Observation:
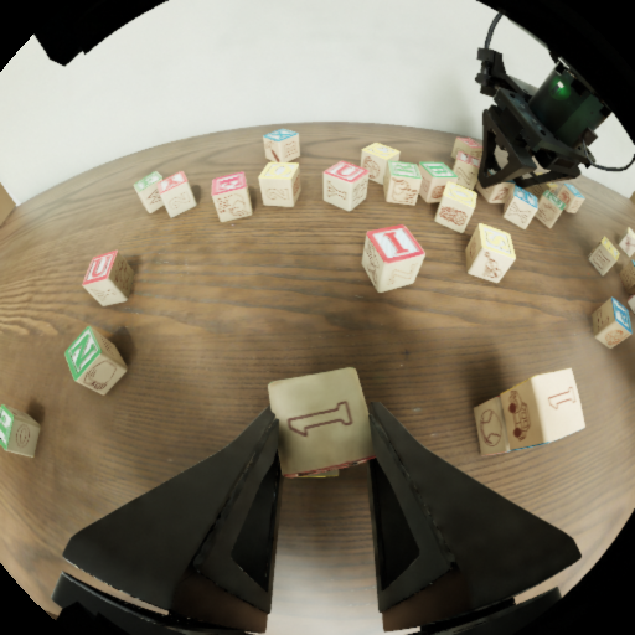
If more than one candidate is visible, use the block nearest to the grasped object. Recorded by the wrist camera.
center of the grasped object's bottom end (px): [319, 435]
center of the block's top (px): [302, 443]
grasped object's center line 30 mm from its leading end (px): [322, 418]
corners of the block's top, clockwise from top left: [269, 409], [334, 407], [338, 476], [269, 477]
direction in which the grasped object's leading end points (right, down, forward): [-0.02, 0.57, 0.82]
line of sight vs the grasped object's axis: 10.1°
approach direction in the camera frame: [0.02, 0.50, 0.87]
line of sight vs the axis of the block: 5.5°
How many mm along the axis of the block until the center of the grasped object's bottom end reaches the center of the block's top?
Unclear when looking along the axis: probably 2 to 15 mm. A look from the side would help.
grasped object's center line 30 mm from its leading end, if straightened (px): [318, 426]
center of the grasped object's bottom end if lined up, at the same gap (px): [301, 441]
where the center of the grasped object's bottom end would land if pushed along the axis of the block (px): [319, 437]
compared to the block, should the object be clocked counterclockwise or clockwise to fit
clockwise
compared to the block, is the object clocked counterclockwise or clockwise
counterclockwise
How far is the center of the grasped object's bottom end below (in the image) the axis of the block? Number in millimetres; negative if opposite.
-3
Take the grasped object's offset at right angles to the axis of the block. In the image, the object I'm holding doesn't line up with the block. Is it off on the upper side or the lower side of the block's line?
upper
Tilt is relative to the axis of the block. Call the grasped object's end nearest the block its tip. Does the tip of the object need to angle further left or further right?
Further right
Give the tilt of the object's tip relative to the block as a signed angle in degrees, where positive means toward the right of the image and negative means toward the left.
-1.9°
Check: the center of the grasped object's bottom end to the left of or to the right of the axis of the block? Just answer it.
right
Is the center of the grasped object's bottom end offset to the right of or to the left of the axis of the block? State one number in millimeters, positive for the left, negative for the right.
-7
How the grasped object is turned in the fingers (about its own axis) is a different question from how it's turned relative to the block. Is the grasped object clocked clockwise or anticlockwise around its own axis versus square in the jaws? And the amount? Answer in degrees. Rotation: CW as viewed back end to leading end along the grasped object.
anticlockwise, 12.1°
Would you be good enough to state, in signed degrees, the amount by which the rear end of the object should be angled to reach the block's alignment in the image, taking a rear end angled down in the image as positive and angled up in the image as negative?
+4.5°
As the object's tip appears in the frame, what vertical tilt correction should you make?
Tip tilted up
